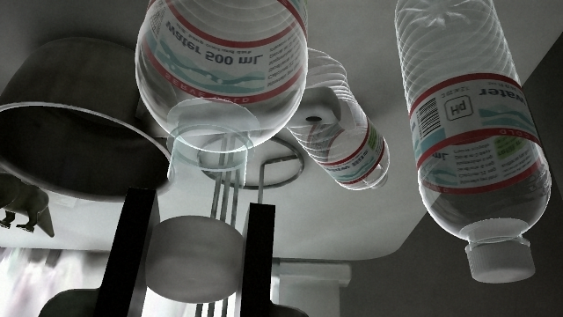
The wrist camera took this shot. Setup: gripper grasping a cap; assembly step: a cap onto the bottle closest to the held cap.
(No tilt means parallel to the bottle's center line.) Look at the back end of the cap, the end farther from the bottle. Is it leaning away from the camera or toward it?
Toward it
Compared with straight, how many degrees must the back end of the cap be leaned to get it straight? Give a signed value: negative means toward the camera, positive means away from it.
+14.9°
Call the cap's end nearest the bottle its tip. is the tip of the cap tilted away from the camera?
yes
